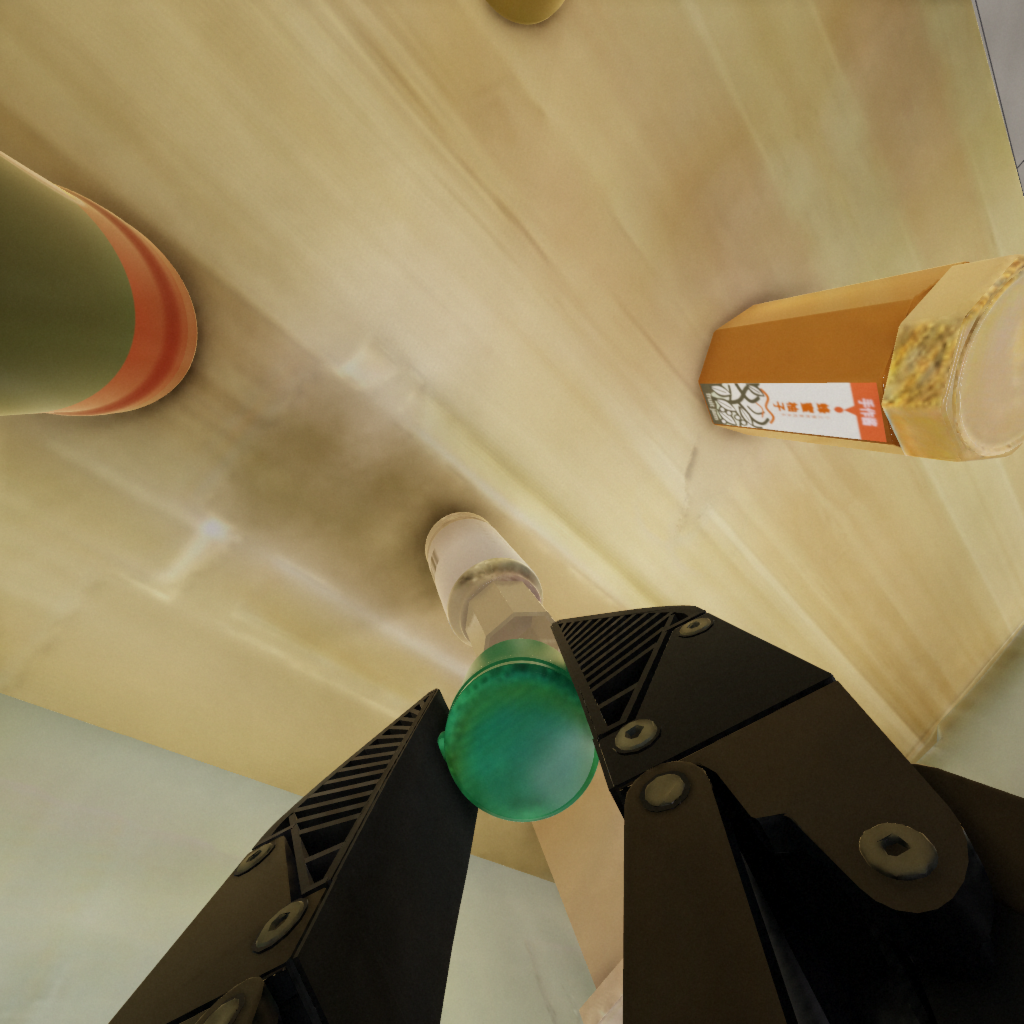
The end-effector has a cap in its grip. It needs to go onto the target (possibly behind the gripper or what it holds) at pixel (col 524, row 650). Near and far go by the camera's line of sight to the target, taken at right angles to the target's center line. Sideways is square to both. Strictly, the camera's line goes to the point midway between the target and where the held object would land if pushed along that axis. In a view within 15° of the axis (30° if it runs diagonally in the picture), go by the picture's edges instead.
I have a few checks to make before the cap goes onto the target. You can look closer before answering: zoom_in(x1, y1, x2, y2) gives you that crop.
zoom_in(320, 530, 630, 840)
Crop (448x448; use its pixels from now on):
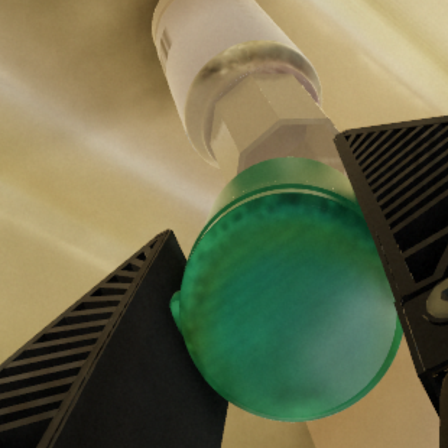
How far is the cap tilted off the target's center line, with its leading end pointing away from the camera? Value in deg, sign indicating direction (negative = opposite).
25
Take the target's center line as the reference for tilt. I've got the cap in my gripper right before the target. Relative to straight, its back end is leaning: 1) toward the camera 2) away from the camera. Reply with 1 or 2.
1
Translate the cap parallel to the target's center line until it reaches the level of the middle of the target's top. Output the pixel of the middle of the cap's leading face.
(267, 196)
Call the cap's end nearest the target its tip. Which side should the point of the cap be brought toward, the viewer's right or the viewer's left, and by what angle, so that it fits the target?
The viewer's left, 8°
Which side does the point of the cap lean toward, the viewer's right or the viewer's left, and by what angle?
The viewer's right, 8°
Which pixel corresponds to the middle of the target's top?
(294, 173)
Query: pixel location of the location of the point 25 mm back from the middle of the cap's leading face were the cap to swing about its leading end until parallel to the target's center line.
(343, 349)
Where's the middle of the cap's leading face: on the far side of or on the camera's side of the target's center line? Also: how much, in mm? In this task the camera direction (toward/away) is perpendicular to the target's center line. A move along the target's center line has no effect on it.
Far side, 1.2 mm
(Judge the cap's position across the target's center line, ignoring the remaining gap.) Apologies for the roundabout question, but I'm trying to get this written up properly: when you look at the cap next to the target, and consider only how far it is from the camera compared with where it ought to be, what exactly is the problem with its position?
It's too far from the camera
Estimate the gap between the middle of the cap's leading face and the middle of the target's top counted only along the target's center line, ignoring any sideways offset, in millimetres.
15.4 mm
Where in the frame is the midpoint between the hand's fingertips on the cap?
(284, 247)
